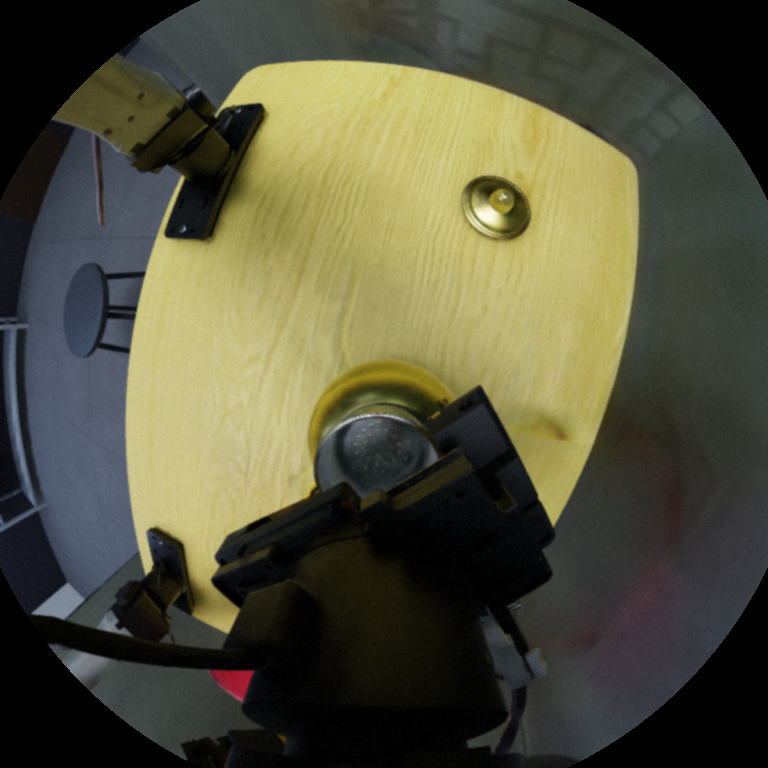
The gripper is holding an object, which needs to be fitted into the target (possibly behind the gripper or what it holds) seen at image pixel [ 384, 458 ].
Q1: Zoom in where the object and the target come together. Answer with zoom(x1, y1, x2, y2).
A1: zoom(250, 310, 480, 540)
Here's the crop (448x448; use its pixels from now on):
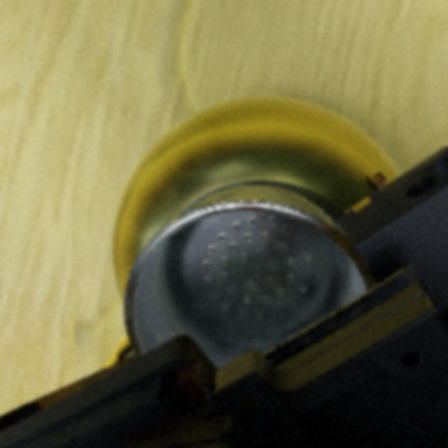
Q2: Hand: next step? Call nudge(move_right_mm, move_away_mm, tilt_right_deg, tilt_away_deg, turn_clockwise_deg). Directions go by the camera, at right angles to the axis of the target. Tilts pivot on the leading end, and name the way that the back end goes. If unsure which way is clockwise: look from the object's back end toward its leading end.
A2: nudge(3.0, 7.1, 0, 0, 0)
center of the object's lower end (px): (256,271)
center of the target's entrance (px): (262,288)
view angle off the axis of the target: 22.6°
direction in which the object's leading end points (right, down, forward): [0.03, -0.14, 0.99]
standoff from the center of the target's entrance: 2 mm
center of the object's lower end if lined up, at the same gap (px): (262,290)
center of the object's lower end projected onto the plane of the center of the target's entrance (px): (256,269)
